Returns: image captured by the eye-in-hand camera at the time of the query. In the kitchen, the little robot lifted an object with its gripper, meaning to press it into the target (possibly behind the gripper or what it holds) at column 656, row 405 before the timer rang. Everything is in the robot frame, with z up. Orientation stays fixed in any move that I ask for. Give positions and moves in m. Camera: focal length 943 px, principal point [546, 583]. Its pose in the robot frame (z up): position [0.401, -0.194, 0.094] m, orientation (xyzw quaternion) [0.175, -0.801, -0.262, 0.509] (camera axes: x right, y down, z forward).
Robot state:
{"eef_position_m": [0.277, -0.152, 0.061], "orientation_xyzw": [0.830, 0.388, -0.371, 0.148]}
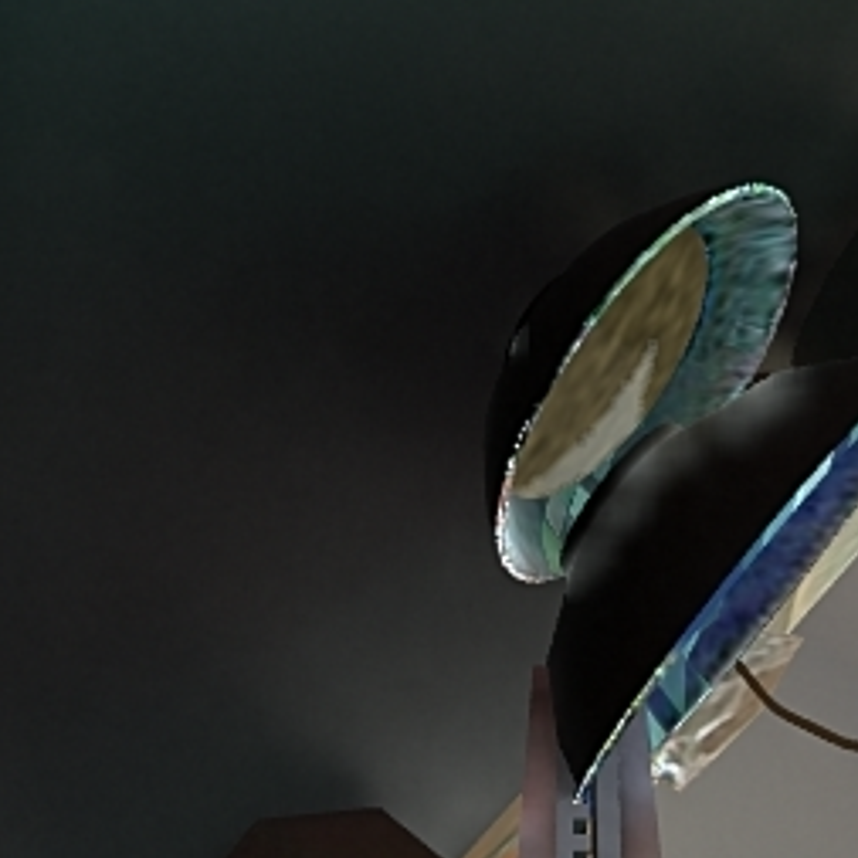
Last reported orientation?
[0.830, 0.388, -0.371, 0.148]
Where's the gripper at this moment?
[0.277, -0.152, 0.061]
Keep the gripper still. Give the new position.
[0.277, -0.152, 0.061]
